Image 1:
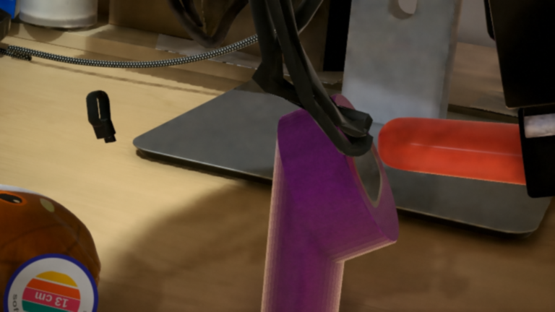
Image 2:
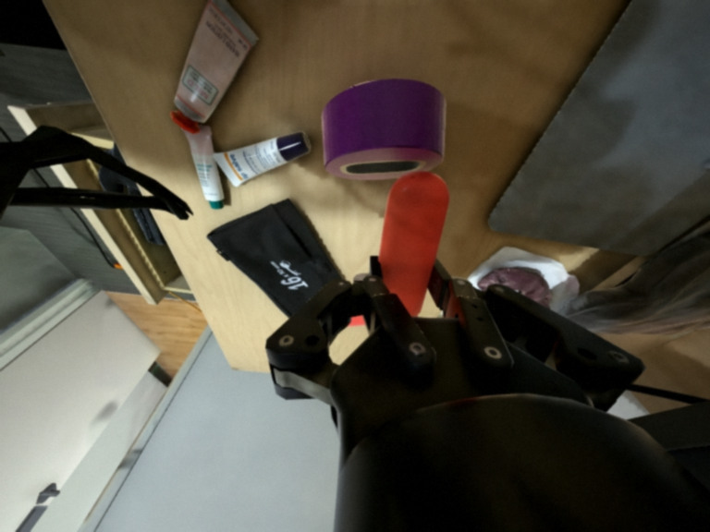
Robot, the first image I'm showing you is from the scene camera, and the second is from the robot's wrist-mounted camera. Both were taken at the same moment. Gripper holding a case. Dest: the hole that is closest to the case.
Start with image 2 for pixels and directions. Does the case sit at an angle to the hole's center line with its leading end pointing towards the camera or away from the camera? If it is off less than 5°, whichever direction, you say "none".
Towards

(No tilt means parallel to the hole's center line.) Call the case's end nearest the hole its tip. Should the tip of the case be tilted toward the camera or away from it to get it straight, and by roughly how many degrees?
Away from the camera, 26°

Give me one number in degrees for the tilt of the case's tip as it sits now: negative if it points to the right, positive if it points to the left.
-8°
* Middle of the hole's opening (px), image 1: [367, 167]
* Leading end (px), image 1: [378, 140]
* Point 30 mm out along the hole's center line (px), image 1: [435, 140]
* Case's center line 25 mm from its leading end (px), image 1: [436, 145]
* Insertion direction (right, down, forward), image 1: [-0.89, 0.36, 0.28]
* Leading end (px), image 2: [422, 172]
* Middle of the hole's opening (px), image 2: [381, 167]
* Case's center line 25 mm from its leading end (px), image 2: [414, 214]
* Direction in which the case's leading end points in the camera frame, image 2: [0.01, -0.79, -0.61]
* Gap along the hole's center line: 4.3 mm
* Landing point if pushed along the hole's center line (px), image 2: [423, 164]
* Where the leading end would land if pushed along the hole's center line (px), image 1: [369, 143]
